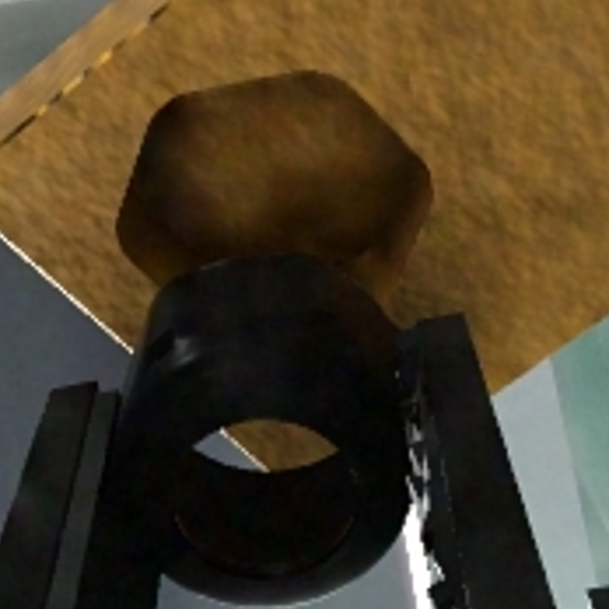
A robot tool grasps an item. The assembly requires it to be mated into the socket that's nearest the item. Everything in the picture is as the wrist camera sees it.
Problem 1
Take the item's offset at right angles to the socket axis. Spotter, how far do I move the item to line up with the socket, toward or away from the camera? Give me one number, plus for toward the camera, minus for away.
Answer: +20.1 mm
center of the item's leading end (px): (268, 369)
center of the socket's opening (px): (274, 211)
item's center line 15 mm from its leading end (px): (266, 440)
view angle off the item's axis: 36 degrees
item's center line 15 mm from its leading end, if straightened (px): (266, 447)
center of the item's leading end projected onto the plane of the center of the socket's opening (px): (269, 327)
